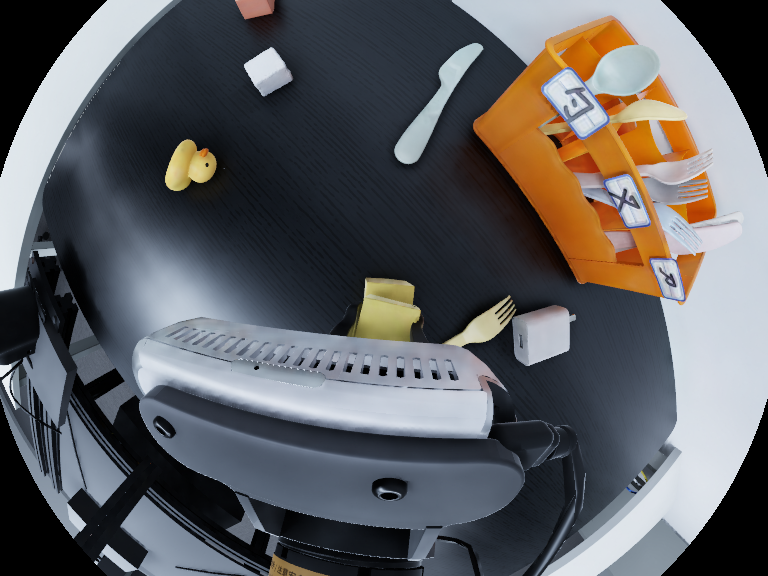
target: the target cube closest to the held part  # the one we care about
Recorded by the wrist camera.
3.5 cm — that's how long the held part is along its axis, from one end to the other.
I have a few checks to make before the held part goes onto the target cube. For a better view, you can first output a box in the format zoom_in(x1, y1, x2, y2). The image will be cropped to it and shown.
zoom_in(310, 230, 440, 360)
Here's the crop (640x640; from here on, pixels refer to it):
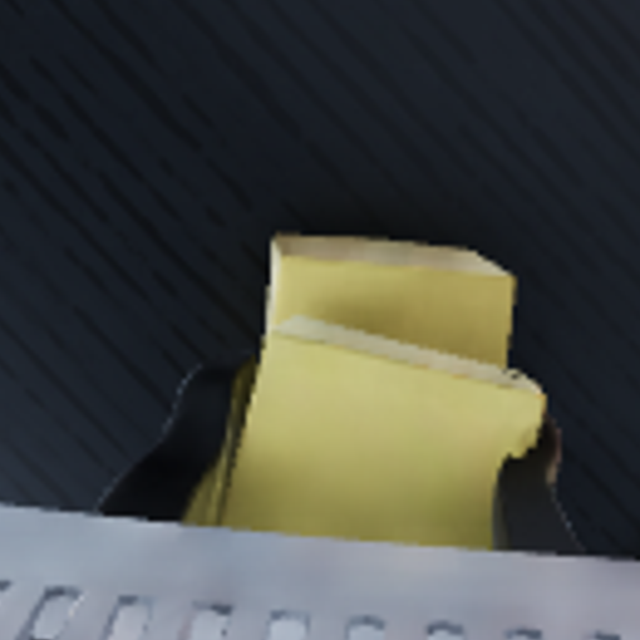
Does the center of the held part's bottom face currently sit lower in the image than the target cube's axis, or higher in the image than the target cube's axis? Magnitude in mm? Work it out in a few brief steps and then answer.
Leading end at (382, 457), target cube at (386, 383)
Gap along the axis ≈ 4.7 mm
Pushed straight on, it lands at (380, 449)
Its miss has a component of 65.5 px toward the bottom of the picture
Scale that way ≈ 6.77 px/mm
Offset = 65.5 / 6.77 = 9.7 mm
So: lower, 9.7 mm
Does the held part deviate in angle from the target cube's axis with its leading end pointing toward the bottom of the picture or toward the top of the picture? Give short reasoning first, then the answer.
Leading end at (382, 457)
30 mm back along its center line: (378, 497)
If it were straight, that would be at (401, 522)
The difference has a component of 25.0 px toward the top of the picture
At about 7.97 px/mm, that's 25.0 / 7.97 = 3.1 mm
Its back end leans asin(3.1 / 30) = 6° that way, so its leading end points toward the bottom of the picture
So: down
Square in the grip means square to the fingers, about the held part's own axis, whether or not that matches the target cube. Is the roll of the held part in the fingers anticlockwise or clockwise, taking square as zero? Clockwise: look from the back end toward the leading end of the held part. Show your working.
Across its leading end, its midline runs from (265, 427) to (500, 486)
Square in the fingers, that would run from (262, 445) to (503, 469)
So it's rolled about 9° clockwise
So: clockwise
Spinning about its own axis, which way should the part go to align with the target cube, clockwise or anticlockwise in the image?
It should go anticlockwise.
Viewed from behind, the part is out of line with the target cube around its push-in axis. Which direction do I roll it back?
Counterclockwise
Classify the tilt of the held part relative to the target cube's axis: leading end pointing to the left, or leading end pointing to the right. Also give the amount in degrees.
right, 5°
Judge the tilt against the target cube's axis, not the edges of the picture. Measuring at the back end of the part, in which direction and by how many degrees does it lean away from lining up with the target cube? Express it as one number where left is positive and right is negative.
+5°
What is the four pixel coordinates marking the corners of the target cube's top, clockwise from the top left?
(278, 253), (518, 277), (489, 506), (255, 487)
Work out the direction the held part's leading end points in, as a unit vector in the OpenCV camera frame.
[0.03, -0.03, 1.00]
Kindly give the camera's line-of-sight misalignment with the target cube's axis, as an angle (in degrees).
13°
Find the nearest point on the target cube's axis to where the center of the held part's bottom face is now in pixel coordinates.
(388, 390)
